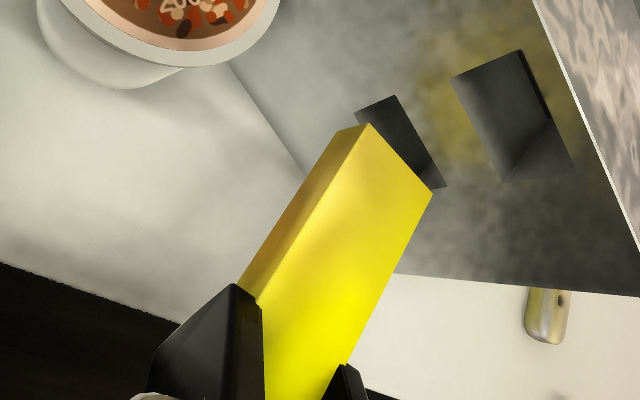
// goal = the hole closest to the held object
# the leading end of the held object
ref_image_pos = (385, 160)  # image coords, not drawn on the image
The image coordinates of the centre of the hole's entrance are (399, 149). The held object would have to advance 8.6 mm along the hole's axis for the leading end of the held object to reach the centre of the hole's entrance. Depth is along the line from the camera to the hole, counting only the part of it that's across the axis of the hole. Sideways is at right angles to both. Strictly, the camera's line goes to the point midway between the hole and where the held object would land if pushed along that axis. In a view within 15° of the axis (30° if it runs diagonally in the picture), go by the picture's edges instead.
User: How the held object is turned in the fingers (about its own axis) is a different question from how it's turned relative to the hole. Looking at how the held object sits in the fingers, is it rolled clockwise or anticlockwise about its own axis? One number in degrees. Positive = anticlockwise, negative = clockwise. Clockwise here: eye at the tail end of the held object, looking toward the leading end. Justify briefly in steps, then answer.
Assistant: Across its leading end, its midline runs from (352, 123) to (416, 193)
Square in the fingers, that would run from (351, 123) to (416, 193)
So it's rolled about 0°
=> 0
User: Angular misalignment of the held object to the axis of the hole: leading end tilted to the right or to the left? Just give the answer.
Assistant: Left
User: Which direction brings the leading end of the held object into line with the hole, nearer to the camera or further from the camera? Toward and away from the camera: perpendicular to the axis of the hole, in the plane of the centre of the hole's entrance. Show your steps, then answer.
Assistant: Leading end at (385, 160), hole at (399, 149)
Gap along the axis ≈ 8.6 mm
Pushed straight in, it lands at (405, 139)
Its miss has a component of 10.8 px nearer to the camera
Scale that way ≈ 2.7 px/mm
Offset = 10.8 / 2.7 = 4.0 mm
=> Further
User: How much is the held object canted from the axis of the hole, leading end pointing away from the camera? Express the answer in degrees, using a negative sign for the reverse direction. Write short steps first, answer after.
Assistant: If it were straight, the held object would be seen about 52° from end-on
It's seen about 60° from end-on
Its tail end leans 60 - 52 = 8° further from the camera, so its leading end points nearer to the camera
=> -8
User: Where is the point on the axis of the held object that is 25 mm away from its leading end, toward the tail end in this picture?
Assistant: (333, 248)
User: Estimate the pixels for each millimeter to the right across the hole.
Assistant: 4.0
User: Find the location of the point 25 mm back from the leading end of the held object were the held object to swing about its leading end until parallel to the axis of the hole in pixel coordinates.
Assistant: (320, 229)
